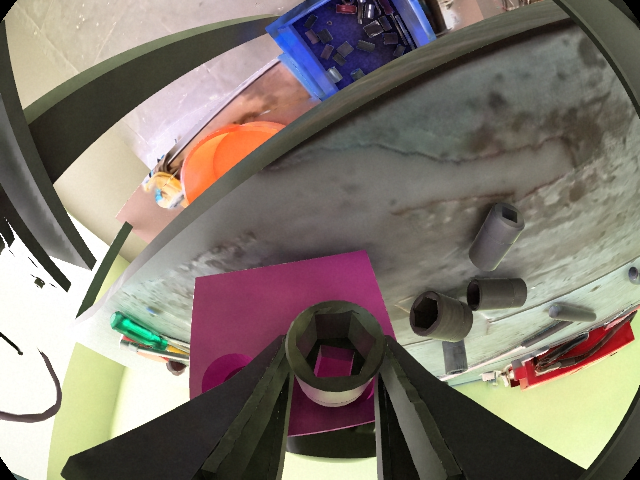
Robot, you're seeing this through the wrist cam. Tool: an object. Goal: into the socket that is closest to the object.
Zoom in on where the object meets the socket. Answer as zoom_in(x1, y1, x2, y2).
zoom_in(240, 290, 410, 460)
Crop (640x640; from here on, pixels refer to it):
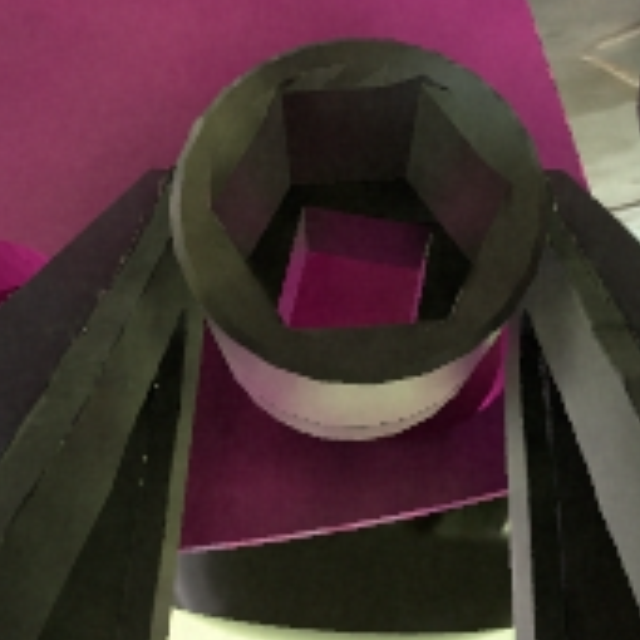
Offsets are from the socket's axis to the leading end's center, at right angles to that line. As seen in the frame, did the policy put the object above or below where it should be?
Below
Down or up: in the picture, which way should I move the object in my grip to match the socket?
up
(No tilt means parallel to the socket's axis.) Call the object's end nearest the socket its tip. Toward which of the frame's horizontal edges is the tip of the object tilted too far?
Toward the bottom edge
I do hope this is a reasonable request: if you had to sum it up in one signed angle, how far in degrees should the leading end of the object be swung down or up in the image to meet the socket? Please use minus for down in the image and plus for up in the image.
+2°
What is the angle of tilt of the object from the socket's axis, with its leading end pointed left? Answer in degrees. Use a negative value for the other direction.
+1
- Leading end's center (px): (352, 314)
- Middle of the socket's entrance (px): (390, 307)
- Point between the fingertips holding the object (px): (357, 222)
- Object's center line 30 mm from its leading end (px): (358, 230)
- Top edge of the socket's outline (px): (385, 178)
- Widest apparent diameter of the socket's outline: 281 px
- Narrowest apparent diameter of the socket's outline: 263 px
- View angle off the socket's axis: 12°
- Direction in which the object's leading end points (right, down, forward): [0.03, 0.67, 0.74]
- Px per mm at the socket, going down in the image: 8.4
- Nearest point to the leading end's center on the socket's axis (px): (391, 300)
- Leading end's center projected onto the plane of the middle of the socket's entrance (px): (352, 320)
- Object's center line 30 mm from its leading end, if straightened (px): (351, 240)
